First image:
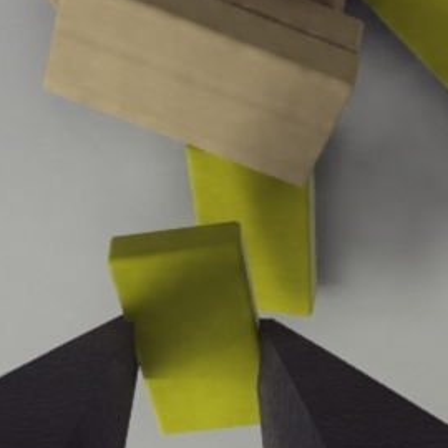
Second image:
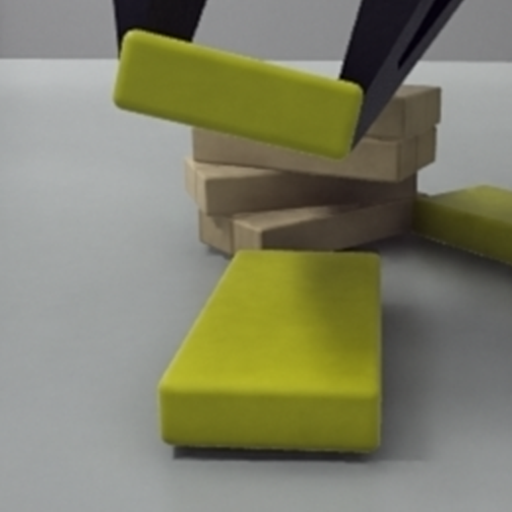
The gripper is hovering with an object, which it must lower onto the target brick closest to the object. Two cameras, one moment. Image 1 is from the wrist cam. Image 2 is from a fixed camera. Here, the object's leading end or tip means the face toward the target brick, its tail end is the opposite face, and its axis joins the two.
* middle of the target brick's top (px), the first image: (250, 239)
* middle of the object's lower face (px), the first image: (197, 321)
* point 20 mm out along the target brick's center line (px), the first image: (227, 322)
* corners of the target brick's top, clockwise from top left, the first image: (183, 147), (309, 159), (309, 319), (202, 305)
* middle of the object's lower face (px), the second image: (245, 125)
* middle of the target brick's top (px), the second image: (289, 302)
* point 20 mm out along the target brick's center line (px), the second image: (287, 137)
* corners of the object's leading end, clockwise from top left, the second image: (107, 107), (180, 101), (328, 136), (347, 164)
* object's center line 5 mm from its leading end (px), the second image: (254, 82)
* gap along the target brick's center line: 21.2 mm
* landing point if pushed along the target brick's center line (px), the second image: (249, 299)
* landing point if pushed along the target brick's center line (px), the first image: (224, 234)
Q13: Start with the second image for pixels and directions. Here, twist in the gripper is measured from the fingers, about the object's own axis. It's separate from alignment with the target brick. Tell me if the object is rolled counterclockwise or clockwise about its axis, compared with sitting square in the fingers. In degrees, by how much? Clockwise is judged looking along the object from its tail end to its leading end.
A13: counterclockwise, 12 deg
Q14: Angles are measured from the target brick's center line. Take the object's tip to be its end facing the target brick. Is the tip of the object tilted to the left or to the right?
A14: The tip is tilted to the left.
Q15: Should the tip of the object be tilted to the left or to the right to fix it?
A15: The tip should be tilted to the right.
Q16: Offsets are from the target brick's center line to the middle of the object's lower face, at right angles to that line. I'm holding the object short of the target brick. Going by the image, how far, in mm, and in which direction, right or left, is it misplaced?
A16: 4.8 mm, left
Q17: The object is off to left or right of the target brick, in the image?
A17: Left
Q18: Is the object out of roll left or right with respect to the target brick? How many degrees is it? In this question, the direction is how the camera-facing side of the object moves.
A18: right, 7 deg
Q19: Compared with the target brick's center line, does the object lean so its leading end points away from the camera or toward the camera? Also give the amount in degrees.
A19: toward, 5 deg
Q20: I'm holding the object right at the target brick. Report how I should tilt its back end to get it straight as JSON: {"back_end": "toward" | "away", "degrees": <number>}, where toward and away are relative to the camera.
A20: {"back_end": "toward", "degrees": 5}
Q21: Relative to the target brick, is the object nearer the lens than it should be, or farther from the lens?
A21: Farther
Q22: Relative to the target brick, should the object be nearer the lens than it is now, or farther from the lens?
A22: Nearer
